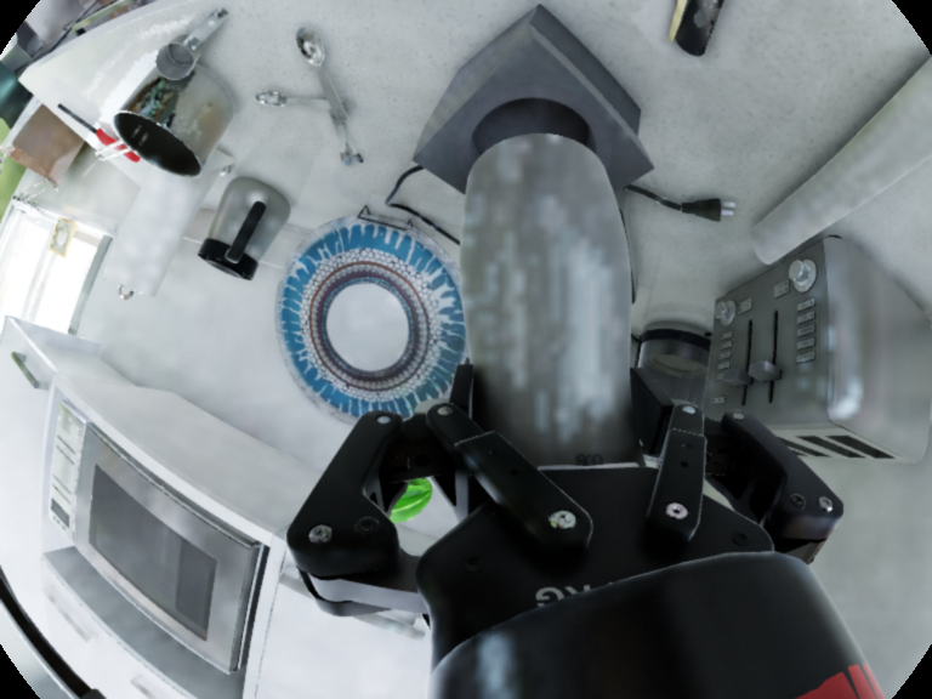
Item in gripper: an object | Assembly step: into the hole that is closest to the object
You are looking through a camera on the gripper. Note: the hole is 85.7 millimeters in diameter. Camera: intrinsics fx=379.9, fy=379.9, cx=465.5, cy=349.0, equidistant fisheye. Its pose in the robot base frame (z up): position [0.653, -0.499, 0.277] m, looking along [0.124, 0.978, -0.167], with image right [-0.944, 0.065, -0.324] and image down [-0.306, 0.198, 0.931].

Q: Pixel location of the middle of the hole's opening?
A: (533, 155)
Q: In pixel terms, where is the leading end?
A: (537, 183)
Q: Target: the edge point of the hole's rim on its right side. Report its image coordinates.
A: (596, 151)
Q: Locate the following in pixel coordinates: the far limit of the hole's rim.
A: (538, 203)
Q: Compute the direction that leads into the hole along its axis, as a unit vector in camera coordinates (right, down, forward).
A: [0.07, -0.86, 0.50]
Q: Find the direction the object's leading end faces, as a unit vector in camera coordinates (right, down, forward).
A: [0.03, -0.94, 0.33]
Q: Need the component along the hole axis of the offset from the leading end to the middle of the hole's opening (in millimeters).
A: 43.8 mm
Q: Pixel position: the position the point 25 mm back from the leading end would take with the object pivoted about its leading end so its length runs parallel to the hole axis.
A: (540, 210)
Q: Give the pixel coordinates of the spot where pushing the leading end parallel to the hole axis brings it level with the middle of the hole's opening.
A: (532, 147)
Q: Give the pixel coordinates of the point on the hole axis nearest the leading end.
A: (537, 192)
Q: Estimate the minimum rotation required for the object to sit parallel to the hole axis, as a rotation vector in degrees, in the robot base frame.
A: [10, 2, 3]
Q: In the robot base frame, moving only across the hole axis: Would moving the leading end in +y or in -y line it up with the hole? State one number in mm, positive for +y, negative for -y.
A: +5.8
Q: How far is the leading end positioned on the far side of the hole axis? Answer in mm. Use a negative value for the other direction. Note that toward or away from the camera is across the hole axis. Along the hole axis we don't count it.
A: -6.1
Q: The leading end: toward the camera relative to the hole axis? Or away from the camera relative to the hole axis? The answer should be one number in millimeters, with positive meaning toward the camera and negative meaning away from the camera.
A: +6.1
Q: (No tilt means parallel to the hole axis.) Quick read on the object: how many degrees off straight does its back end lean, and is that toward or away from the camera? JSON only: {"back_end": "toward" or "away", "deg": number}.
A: {"back_end": "away", "deg": 11}
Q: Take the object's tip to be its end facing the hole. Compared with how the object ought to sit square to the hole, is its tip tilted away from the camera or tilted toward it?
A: Toward it
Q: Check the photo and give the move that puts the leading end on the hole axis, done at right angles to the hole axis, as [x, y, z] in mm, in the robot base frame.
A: [-1.2, 5.8, 1.7]
